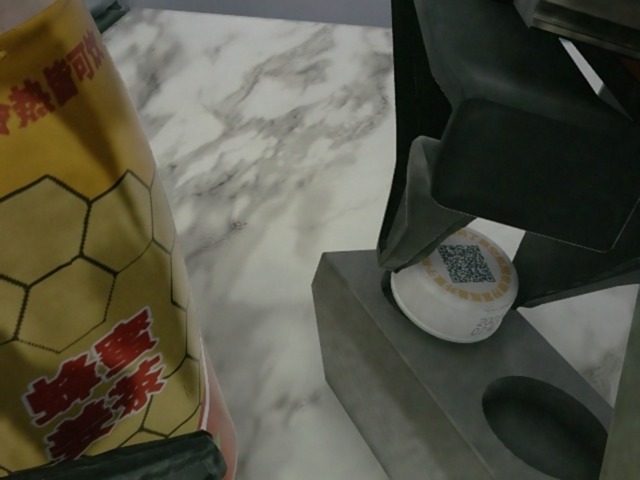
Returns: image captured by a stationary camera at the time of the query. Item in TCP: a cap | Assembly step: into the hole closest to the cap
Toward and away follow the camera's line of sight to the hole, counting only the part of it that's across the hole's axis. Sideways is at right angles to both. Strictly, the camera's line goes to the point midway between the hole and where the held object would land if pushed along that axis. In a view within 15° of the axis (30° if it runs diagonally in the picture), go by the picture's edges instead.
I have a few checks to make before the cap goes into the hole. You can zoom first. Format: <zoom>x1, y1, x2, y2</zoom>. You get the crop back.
<zoom>360, 210, 550, 400</zoom>
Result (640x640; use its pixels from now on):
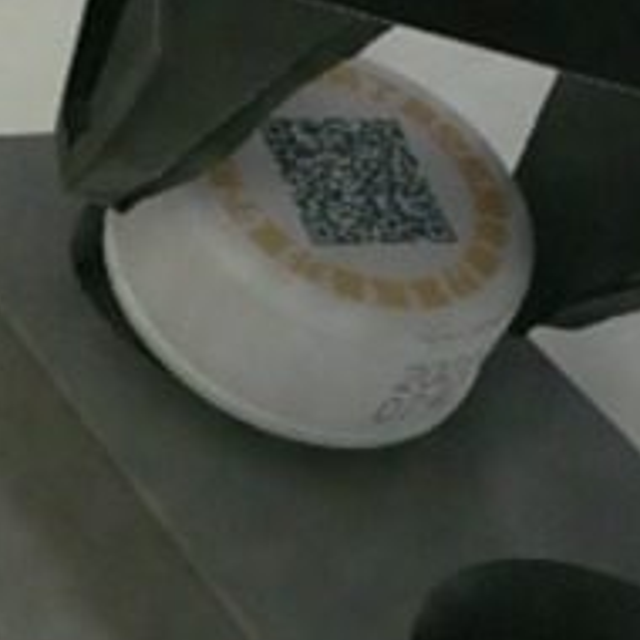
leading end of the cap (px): (290, 285)
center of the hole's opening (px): (257, 297)
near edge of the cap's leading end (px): (226, 415)
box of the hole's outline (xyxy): [70, 178, 443, 430]
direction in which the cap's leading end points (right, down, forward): [-0.27, 0.67, 0.69]
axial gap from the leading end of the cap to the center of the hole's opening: 4.5 mm
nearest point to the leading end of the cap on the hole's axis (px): (278, 253)
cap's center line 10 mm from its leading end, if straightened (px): (338, 182)
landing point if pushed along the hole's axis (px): (269, 329)
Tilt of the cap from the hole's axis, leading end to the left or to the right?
left
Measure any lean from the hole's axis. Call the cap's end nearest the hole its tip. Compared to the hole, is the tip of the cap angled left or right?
Left.
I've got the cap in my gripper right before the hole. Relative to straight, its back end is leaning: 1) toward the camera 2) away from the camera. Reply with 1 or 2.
1
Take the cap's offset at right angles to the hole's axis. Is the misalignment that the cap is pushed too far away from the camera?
No
